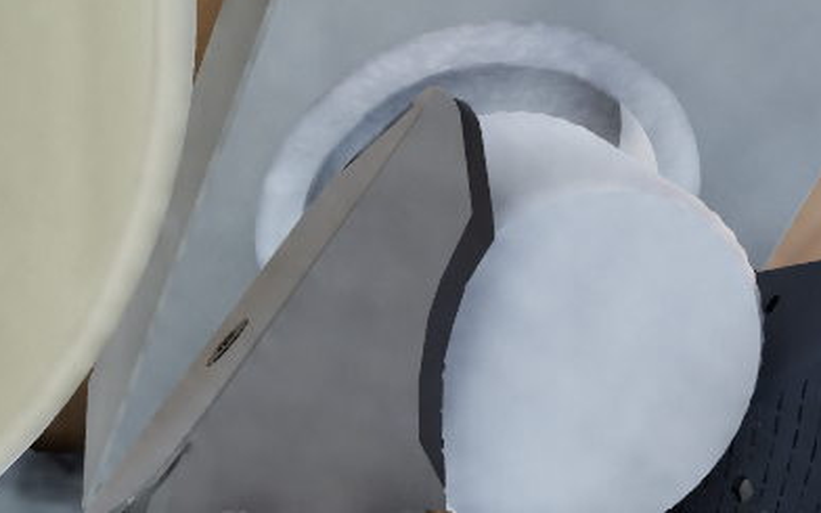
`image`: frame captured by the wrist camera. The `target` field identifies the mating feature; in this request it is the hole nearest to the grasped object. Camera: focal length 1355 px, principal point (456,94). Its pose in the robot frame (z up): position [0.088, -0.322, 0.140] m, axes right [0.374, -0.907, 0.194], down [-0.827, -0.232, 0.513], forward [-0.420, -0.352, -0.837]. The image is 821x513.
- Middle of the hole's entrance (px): (483,221)
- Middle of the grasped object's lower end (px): (500,279)
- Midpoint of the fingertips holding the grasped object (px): (586,180)
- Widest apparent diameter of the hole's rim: 367 px
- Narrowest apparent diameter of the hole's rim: 287 px
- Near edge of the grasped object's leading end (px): (437,129)
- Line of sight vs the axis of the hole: 38.6°
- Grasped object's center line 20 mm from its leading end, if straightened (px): (547,414)
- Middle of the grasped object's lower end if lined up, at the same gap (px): (502,273)
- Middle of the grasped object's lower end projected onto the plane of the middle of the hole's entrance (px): (481,227)
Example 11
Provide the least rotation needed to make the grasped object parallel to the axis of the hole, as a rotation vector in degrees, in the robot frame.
[0, -18, 0]
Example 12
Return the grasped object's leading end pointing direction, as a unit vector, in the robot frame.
[-0.32, 0.01, -0.95]
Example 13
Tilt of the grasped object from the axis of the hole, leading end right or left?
Left
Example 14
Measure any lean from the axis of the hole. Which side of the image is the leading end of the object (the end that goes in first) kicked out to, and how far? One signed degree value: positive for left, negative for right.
11.7°
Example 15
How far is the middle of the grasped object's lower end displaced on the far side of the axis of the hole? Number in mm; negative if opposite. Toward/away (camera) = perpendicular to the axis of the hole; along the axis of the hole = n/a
0.7
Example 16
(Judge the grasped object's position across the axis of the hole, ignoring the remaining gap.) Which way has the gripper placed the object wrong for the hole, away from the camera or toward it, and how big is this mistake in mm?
Away from the camera, 0.7 mm.
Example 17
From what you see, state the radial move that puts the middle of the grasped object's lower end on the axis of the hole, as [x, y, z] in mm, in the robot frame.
[0.8, 0.1, 0.0]
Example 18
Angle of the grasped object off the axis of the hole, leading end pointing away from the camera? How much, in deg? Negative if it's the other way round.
14.4
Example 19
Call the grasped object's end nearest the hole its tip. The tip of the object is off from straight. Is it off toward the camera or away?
away
